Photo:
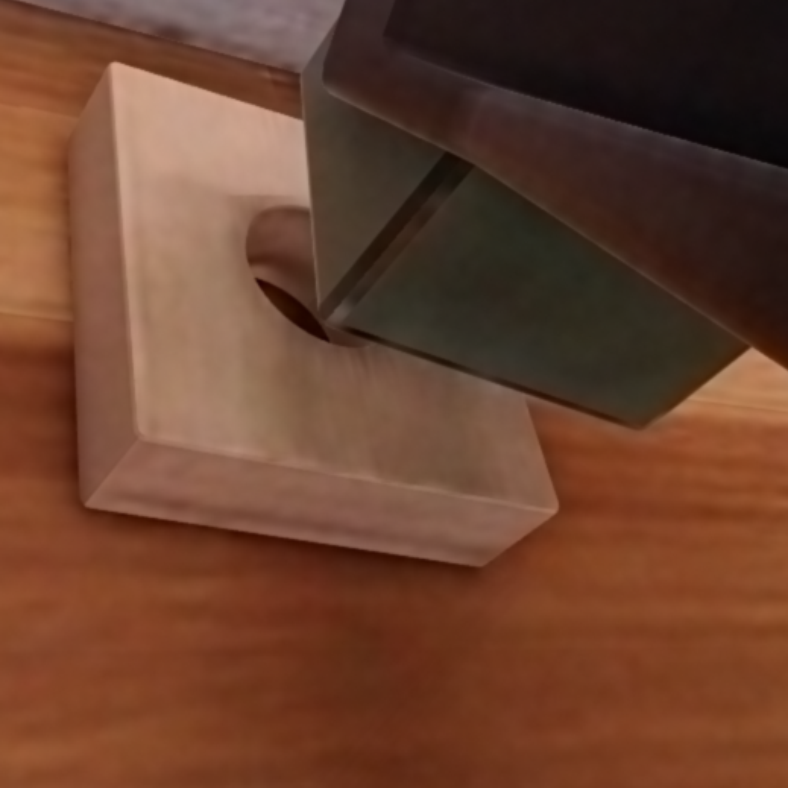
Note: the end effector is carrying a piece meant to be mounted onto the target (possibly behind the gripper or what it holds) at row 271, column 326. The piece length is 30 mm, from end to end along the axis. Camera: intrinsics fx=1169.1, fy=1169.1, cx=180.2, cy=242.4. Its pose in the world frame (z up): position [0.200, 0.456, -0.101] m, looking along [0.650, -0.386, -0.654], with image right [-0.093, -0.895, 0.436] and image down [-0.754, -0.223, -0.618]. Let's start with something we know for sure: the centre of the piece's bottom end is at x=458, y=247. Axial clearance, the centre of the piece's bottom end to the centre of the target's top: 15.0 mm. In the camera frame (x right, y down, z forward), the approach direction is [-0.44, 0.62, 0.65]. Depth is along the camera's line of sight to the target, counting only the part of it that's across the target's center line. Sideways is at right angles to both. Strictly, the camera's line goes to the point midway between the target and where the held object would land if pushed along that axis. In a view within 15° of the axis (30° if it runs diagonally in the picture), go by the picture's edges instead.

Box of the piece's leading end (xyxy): [293, 75, 645, 443]
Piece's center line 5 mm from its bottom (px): x=495, y=207
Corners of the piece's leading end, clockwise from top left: x=293, y=75, x=566, y=186, x=645, y=443, x=311, y=330
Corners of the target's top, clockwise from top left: x=108, y=57, x=449, y=162, x=569, y=511, x=139, y=436
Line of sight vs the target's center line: 52.4°
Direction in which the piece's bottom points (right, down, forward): [-0.43, 0.63, 0.65]
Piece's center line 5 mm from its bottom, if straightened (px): x=495, y=208
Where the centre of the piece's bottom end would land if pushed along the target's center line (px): x=360, y=349

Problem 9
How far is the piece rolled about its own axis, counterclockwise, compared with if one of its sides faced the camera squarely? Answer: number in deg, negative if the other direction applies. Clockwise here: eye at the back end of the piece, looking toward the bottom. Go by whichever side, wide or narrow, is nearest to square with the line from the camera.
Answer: 35.4

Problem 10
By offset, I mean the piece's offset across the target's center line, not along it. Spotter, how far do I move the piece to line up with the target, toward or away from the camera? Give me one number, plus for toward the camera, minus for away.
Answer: -5.3 mm

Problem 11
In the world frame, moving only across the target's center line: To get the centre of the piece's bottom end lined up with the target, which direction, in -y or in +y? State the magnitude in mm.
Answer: 1.9 mm +y

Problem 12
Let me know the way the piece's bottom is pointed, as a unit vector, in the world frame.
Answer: [-0.01, -0.01, -1.00]

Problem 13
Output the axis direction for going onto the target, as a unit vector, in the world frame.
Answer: [0.00, 0.00, -1.00]

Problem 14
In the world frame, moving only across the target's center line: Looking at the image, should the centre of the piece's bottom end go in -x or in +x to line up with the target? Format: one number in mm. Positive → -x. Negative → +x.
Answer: -8.6

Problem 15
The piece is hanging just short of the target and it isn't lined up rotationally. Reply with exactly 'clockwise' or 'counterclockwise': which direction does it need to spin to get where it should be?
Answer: counterclockwise

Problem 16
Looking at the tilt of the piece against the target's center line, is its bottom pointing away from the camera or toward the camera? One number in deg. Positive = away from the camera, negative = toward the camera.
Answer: -0.2
